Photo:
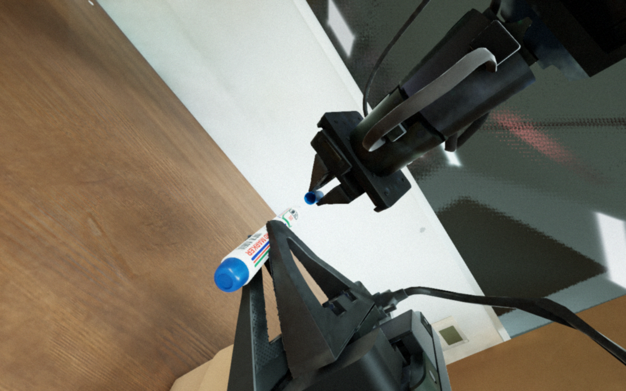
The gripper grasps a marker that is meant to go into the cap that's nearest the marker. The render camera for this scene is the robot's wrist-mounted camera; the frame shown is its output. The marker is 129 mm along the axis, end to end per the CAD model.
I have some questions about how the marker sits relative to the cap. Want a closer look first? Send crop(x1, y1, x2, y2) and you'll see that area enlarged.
crop(250, 160, 350, 260)
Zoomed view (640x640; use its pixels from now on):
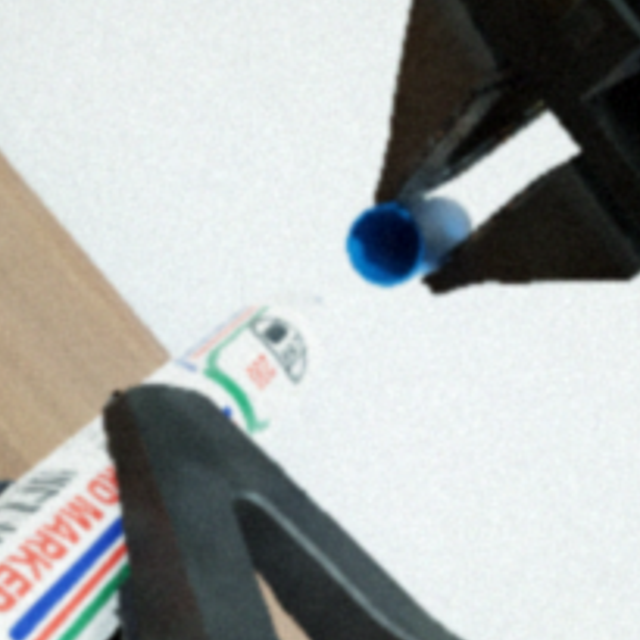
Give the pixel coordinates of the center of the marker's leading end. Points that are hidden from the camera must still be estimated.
[316, 303]
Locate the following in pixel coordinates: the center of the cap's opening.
[384, 246]
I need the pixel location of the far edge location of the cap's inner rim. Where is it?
[352, 256]
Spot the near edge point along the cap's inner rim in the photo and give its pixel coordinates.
[418, 235]
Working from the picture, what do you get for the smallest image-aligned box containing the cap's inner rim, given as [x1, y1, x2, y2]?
[350, 209, 419, 282]
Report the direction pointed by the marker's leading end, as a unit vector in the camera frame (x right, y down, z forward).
[0.18, -0.19, 0.97]
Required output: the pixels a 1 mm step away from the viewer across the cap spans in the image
5.1
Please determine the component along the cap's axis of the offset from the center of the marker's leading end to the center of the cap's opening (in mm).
25.7 mm
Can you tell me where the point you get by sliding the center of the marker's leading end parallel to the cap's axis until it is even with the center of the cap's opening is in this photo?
[367, 284]
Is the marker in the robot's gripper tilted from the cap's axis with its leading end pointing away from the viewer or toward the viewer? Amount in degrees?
away, 5 degrees
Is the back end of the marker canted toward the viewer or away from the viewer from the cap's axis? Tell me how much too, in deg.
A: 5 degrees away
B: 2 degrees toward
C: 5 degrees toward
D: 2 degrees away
C
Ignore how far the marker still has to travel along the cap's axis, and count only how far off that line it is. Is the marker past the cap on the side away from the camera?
Yes
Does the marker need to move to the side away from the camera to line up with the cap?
No
